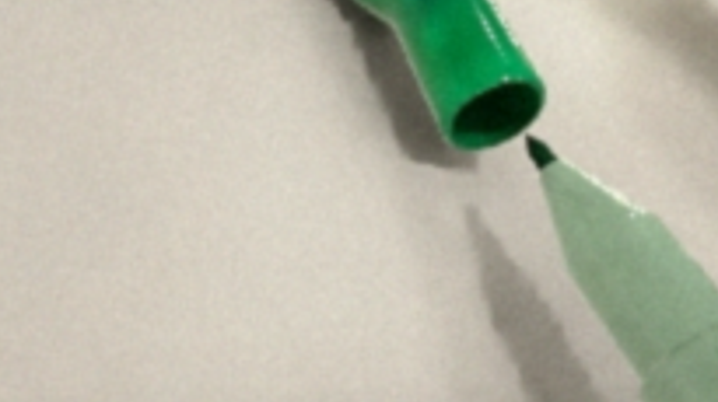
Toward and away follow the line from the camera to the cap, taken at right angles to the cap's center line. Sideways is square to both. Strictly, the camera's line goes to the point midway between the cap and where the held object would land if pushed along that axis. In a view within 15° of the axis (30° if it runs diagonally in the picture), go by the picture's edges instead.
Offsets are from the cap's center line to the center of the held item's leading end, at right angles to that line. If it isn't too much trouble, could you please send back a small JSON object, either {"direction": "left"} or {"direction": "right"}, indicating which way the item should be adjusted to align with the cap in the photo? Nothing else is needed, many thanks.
{"direction": "left"}

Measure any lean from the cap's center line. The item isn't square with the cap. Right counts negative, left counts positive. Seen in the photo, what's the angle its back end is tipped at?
-7°

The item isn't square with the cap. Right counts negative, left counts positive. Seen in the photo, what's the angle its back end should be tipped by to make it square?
7°

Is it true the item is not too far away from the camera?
Yes

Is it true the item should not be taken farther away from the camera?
No

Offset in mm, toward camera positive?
1.1 mm

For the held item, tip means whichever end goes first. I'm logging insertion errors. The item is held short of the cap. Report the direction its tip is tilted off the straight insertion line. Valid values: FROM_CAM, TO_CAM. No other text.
FROM_CAM

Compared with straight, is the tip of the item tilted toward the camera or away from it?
The tip is tilted 5° away from the camera.
